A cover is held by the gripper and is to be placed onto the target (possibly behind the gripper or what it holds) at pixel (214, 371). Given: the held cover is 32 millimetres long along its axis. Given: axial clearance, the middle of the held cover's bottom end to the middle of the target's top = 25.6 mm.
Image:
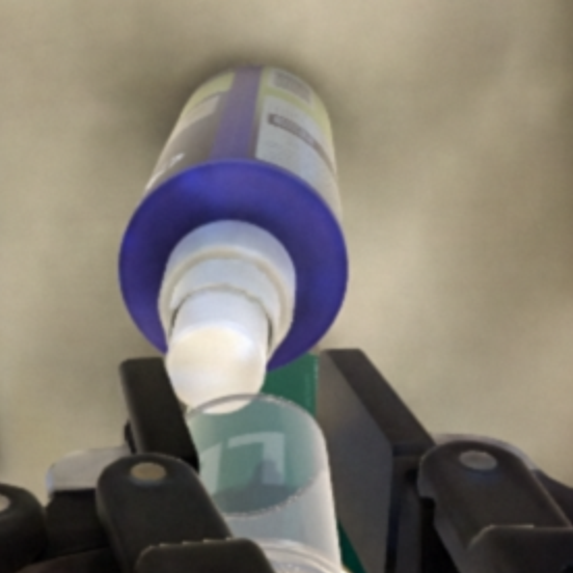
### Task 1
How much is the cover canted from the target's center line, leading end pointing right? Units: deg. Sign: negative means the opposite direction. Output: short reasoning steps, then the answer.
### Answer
Leading end at (241, 456)
10 mm back along its center line: (251, 501)
If it were straight, that would be at (238, 489)
The difference has a component of 14.7 px right
At about 6.91 px/mm, that's 14.7 / 6.91 = 2.1 mm
Its rear end leans asin(2.1 / 10) = 12° that way, so its leading end points left
Answer: -12
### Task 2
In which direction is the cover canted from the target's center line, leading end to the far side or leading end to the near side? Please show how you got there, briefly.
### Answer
Leading end at (241, 456)
10 mm back along its center line: (251, 501)
If it were straight, that would be at (238, 489)
The difference has a component of 11.6 px to the far side
At about 5.83 px/mm, that's 11.6 / 5.83 = 2.0 mm
Its rear end leans asin(2.0 / 10) = 12° that way, so its leading end points to the near side
Answer: Near side
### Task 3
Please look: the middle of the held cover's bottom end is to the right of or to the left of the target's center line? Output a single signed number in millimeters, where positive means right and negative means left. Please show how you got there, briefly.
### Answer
Leading end at (241, 456), target at (214, 371)
Gap along the axis ≈ 25.6 mm
Pushed straight on, it lands at (247, 386)
Its miss has a component of 35.2 px right
Scale that way ≈ 5.74 px/mm
Offset = 35.2 / 5.74 = 6.1 mm
Answer: 6.1
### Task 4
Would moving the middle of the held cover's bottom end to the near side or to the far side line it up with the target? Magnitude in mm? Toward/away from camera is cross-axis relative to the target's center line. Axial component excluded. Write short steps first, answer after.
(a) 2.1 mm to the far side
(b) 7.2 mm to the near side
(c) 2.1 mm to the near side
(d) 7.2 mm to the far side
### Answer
Leading end at (241, 456), target at (214, 371)
Gap along the axis ≈ 25.6 mm
Pushed straight on, it lands at (247, 386)
Its miss has a component of 10.8 px to the far side
Scale that way ≈ 5.09 px/mm
Offset = 10.8 / 5.09 = 2.1 mm
Answer: c
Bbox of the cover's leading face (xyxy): [158, 391, 325, 516]
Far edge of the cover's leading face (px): (229, 516)
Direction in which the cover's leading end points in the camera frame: [0.02, -0.56, 0.83]
